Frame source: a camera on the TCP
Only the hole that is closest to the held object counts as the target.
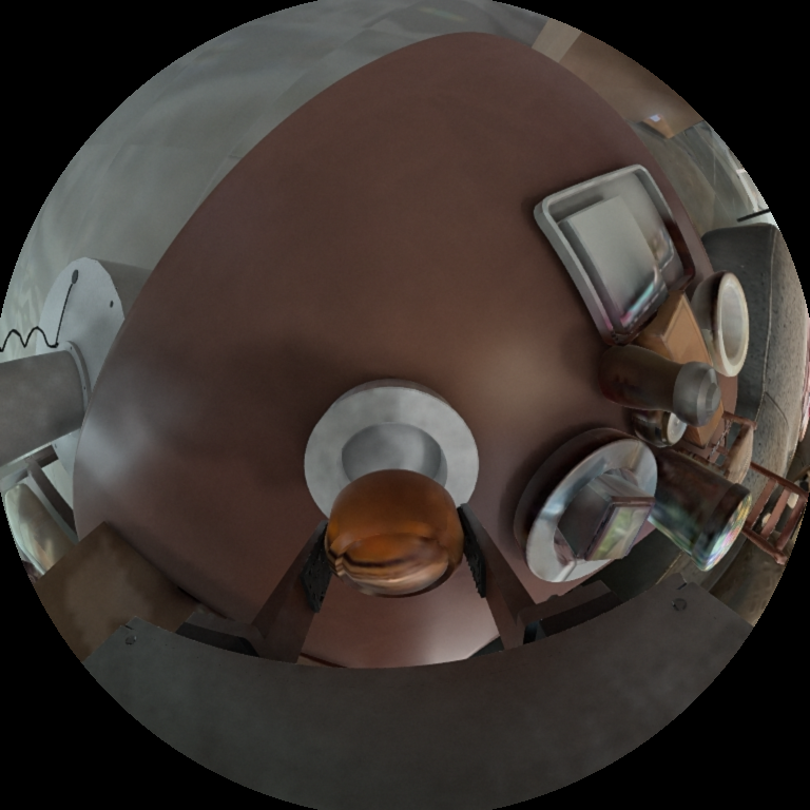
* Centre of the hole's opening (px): (391, 475)
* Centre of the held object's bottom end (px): (393, 513)
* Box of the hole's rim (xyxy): [335, 422, 447, 520]
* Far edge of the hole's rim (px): (393, 520)
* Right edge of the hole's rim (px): (447, 473)
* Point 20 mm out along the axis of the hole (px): (392, 491)
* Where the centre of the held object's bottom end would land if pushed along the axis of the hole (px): (392, 485)
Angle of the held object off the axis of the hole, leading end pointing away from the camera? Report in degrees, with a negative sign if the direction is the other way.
-8.5
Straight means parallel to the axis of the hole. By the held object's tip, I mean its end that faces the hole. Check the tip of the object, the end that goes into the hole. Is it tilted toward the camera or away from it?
Toward the camera
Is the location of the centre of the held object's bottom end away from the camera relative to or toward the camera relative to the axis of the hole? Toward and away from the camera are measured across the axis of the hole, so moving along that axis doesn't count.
Away
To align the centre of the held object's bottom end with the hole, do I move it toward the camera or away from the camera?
Toward
